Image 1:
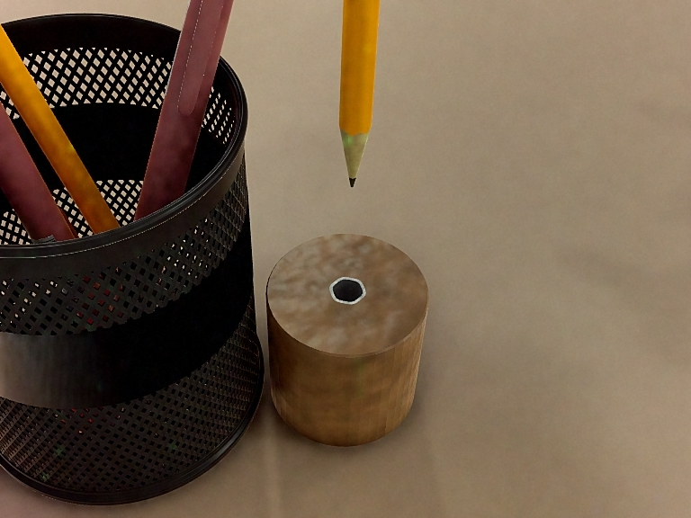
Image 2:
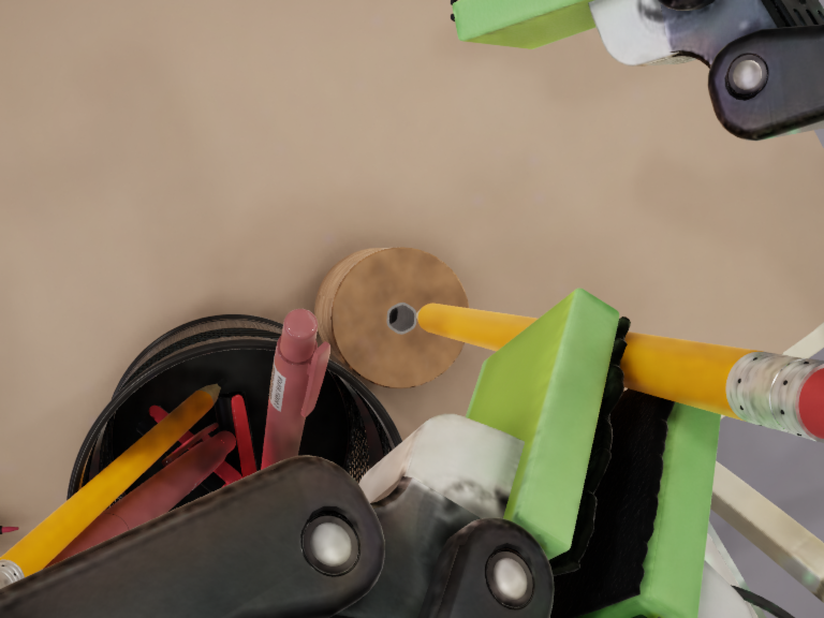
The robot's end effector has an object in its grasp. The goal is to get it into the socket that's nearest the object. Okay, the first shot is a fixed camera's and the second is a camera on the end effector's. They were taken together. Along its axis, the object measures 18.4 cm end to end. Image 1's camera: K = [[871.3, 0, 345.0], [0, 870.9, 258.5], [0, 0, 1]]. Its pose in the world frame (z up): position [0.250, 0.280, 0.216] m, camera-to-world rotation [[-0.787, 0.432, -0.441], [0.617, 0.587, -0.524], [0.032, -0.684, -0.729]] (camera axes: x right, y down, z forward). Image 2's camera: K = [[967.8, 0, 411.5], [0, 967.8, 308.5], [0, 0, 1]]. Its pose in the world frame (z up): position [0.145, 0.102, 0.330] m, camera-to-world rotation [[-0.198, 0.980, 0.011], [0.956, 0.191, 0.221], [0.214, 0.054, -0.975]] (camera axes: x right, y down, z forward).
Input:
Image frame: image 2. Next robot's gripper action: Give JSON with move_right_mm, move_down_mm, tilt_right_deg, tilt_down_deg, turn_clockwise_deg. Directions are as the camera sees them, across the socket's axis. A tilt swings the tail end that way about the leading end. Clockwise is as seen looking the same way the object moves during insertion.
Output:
{"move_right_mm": 2.8, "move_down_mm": 3.2, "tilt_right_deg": 1, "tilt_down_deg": 1, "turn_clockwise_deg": 0}
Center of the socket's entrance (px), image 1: x=347, y=290
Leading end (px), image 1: x=351, y=186
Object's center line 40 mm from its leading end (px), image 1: x=359, y=40
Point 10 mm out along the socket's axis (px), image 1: x=348, y=264
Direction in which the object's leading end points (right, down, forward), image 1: [-0.03, 0.70, 0.71]
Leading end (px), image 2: x=416, y=314
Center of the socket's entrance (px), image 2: x=401, y=318
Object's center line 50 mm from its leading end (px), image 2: x=464, y=324
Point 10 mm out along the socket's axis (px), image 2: x=408, y=320
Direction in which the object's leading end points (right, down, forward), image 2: [-0.20, -0.04, 0.98]
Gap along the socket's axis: 33 mm
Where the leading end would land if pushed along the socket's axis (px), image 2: x=392, y=308
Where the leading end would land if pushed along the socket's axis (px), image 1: x=347, y=278
